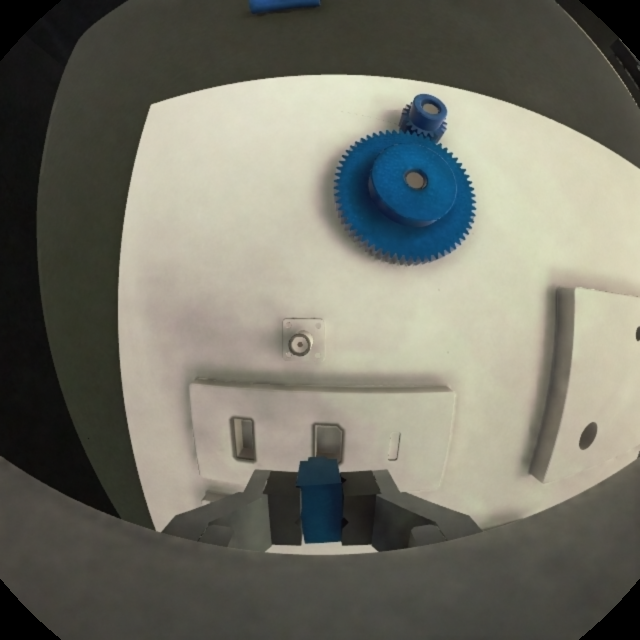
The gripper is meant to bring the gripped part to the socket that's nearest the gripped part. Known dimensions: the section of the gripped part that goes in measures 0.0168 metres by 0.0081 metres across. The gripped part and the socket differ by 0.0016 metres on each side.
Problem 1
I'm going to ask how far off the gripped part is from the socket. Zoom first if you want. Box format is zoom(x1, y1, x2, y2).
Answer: zoom(250, 370, 420, 540)
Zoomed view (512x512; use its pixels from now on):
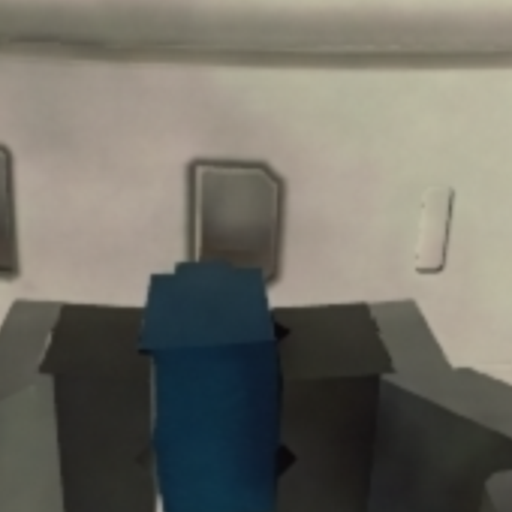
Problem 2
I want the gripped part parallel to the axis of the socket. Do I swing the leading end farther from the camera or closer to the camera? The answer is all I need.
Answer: Closer
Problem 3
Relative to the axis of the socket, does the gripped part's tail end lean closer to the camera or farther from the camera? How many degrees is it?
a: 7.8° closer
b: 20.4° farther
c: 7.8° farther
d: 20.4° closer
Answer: a
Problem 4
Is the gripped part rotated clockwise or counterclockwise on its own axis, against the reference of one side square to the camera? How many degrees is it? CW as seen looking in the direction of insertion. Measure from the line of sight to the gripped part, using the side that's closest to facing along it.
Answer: Counterclockwise, 4.0°
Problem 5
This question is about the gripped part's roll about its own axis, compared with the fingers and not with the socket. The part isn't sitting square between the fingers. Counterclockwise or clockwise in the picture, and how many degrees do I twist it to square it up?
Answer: Clockwise, 5.5°
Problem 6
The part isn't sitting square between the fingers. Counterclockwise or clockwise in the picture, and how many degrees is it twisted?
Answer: Counterclockwise, 5.5°
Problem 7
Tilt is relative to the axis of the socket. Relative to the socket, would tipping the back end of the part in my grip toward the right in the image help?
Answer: No
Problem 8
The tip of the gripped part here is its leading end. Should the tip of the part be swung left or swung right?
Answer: It should be swung right.
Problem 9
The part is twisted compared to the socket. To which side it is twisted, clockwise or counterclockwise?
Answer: Counterclockwise
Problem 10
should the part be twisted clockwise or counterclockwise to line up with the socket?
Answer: clockwise
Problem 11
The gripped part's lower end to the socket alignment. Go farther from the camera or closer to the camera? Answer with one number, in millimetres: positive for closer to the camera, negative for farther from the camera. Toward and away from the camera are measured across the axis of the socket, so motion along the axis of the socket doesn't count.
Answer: +1
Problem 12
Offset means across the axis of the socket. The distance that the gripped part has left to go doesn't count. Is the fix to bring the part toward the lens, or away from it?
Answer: Toward the lens, 1 mm.
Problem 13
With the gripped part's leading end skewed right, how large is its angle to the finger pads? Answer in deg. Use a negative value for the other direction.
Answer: -0.3
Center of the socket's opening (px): [236, 231]
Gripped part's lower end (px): [215, 321]
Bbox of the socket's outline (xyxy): [195, 167, 278, 289]
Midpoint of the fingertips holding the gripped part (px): [215, 358]
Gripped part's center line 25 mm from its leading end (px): [218, 436]
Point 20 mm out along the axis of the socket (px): [231, 307]
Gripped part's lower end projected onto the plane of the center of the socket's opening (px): [222, 237]
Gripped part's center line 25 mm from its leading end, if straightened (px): [202, 461]
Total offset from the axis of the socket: 2 mm
